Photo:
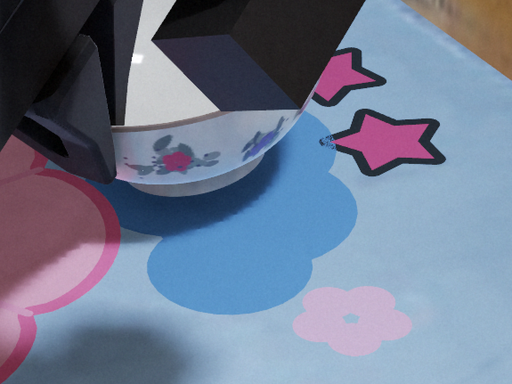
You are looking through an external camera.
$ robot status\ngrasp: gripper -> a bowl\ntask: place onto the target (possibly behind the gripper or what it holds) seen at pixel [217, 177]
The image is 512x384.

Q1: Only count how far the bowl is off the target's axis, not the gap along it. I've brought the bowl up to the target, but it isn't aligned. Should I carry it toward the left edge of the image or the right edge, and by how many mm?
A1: The right edge, 6.3 mm
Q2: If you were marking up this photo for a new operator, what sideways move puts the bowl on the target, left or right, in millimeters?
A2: Right, 6.3 mm
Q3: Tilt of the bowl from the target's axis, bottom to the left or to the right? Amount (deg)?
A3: 9° right
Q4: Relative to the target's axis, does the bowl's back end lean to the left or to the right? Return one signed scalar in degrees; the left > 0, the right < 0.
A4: 9
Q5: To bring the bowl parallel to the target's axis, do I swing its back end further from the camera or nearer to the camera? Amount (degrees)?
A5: 1° nearer
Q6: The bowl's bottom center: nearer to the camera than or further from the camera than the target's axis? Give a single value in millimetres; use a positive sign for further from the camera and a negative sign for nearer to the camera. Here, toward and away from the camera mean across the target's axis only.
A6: 1.7
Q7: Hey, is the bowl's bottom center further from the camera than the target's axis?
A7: Yes
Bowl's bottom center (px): (193, 155)
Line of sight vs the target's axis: 57°
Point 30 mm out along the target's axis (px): (215, 82)
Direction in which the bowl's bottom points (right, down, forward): [0.19, 0.82, 0.54]
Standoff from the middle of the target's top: 6.1 mm
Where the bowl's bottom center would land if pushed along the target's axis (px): (194, 174)
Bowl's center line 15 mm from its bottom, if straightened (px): (192, 108)
